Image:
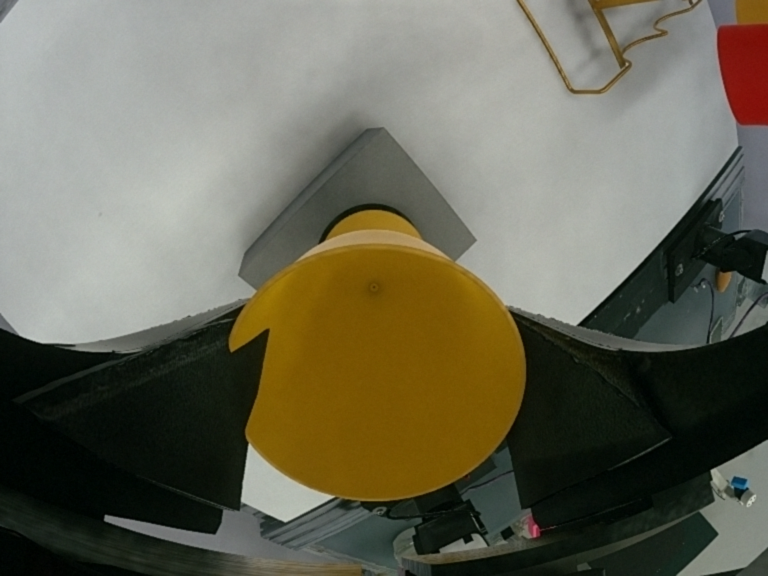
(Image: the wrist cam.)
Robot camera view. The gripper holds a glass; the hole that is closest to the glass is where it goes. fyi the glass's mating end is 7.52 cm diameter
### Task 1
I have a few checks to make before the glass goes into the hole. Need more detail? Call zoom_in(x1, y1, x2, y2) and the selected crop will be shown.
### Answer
zoom_in(240, 100, 640, 500)
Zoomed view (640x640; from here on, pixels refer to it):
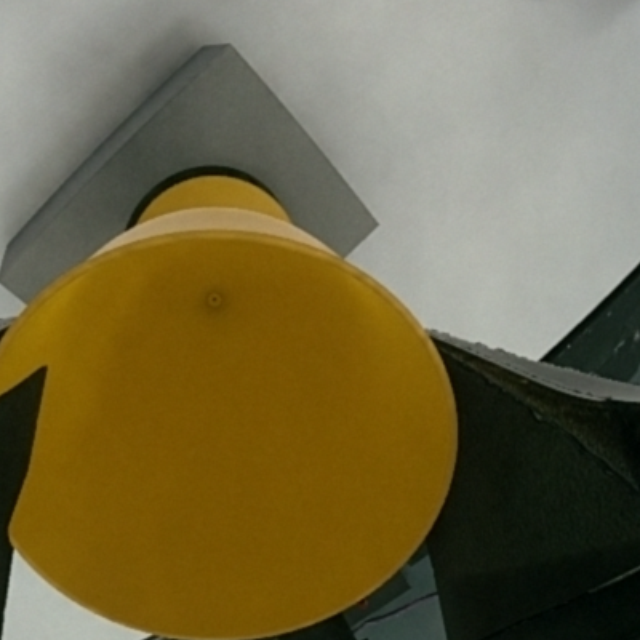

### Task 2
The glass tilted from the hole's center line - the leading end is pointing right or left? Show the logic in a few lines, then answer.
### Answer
Leading end at (214, 262)
50 mm back along its center line: (215, 292)
If it were straight, that would be at (248, 309)
The difference has a component of 32.1 px left
At about 2.73 px/mm, that's 32.1 / 2.73 = 11.8 mm
Its tail end leans asin(11.8 / 50) = 14° that way, so its leading end points right
=> Right

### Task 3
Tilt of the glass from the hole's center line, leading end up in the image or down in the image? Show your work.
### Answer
Leading end at (214, 262)
50 mm back along its center line: (215, 292)
If it were straight, that would be at (248, 309)
The difference has a component of 18.3 px up in the image
At about 2.56 px/mm, that's 18.3 / 2.56 = 7.1 mm
Its tail end leans asin(7.1 / 50) = 8° that way, so its leading end points down in the image
=> Down
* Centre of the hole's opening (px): (208, 250)
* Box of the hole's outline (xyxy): [121, 165, 289, 328]
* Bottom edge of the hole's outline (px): (209, 328)
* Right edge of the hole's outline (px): (289, 243)
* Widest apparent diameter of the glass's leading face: 171 px
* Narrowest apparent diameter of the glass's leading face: 166 px
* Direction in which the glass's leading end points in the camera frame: [-0.03, -0.28, 0.96]
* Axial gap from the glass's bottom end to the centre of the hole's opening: 15.2 mm
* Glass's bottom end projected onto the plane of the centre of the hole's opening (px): (206, 250)
